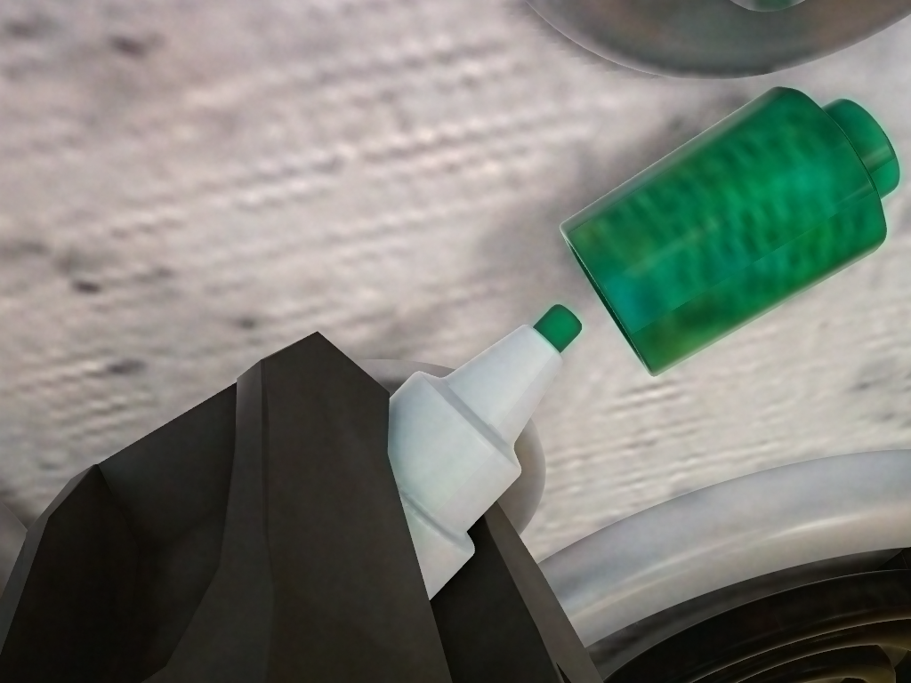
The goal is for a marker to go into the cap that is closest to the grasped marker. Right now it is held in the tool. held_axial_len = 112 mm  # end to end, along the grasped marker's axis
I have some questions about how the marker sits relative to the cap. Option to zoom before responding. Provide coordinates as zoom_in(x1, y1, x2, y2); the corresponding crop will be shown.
zoom_in(330, 140, 760, 570)
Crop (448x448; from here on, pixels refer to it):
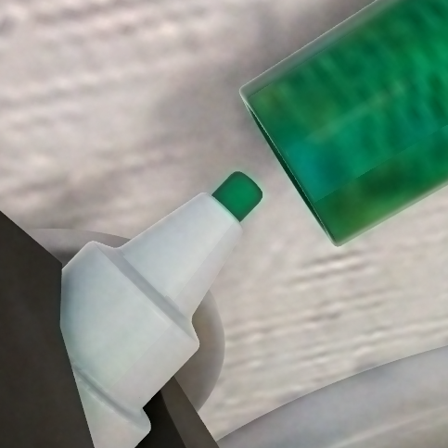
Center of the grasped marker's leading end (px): (251,181)
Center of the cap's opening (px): (286,169)
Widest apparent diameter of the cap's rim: 153 px
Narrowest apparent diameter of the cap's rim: 5 px
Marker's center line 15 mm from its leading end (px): (135,302)
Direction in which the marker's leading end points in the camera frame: [0.69, -0.72, 0.02]
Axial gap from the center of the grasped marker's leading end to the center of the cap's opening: 3.2 mm
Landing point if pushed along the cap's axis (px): (283,162)
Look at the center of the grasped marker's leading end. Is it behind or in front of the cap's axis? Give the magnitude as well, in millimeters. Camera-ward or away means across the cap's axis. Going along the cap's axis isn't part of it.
Can't tell exactly from this view: somewhere between 12.0 mm in front and 1.0 mm behind. I'd look again from closer, or from another side.
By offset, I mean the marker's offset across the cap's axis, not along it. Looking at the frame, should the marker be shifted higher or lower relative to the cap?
Lower
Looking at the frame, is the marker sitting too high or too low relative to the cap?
Too high
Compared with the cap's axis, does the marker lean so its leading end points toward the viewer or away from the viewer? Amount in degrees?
Away, 9°
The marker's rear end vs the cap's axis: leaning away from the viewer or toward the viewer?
Toward
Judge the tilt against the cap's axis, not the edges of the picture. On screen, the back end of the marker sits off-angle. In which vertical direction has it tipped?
Down
